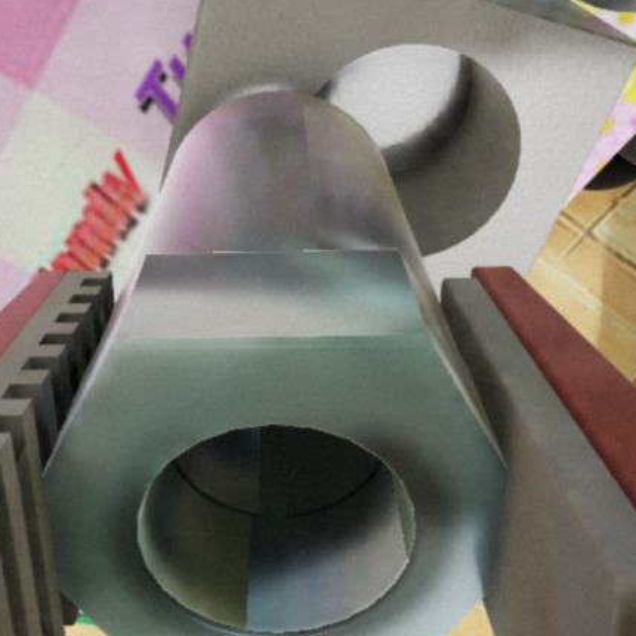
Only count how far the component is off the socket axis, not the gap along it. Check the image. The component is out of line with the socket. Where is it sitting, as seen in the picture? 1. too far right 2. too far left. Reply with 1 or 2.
2
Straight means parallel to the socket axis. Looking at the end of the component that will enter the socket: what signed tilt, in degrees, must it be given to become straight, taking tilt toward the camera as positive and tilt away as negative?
4°
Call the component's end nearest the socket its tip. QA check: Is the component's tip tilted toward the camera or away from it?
The tip is tilted 4° away from the camera.
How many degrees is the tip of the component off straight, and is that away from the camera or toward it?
4°, away from the camera
